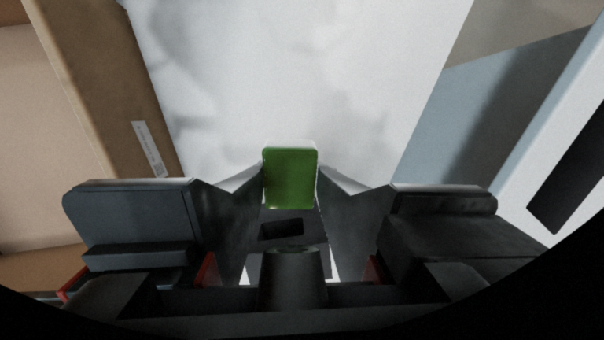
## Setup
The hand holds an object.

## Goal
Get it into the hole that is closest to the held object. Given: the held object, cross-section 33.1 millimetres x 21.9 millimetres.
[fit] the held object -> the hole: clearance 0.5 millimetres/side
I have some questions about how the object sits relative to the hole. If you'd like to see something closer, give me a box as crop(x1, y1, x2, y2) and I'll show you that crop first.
crop(230, 130, 380, 280)
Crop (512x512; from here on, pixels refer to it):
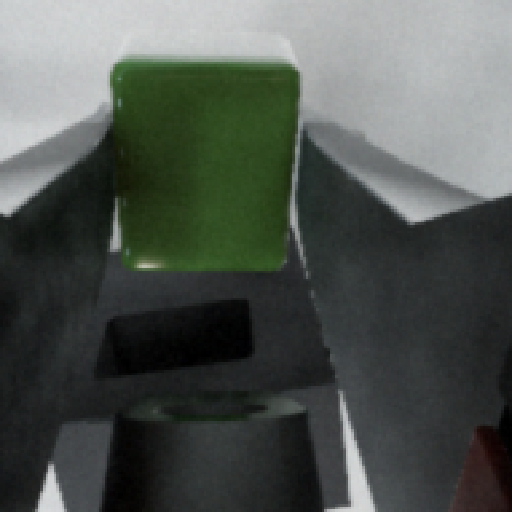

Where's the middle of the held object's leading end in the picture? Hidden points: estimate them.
x=204, y=244

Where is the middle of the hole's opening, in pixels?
x=176, y=335

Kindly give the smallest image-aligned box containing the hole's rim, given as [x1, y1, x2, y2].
[91, 297, 254, 381]

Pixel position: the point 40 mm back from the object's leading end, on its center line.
x=207, y=66

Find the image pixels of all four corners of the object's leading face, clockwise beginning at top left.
x=134, y=216, x=274, y=217, x=283, y=276, x=122, y=275

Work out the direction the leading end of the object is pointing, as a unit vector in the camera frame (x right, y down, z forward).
[-0.04, 0.90, 0.43]

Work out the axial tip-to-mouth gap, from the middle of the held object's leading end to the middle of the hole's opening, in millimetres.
21.6 mm

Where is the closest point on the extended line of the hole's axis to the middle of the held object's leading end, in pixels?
x=159, y=250

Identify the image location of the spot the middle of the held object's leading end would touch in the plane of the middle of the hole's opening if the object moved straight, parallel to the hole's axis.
x=218, y=329

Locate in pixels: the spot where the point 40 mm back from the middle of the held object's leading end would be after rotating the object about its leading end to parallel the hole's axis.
x=173, y=60

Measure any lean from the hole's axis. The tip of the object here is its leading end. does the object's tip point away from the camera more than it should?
yes

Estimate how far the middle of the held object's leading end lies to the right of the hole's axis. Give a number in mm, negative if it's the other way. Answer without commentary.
+9.5

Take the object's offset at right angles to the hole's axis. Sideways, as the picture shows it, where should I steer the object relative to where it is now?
Further left

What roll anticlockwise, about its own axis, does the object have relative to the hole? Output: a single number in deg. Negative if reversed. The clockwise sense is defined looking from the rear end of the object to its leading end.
-1

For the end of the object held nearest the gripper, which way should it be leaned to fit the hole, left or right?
left

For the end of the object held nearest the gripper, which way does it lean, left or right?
right
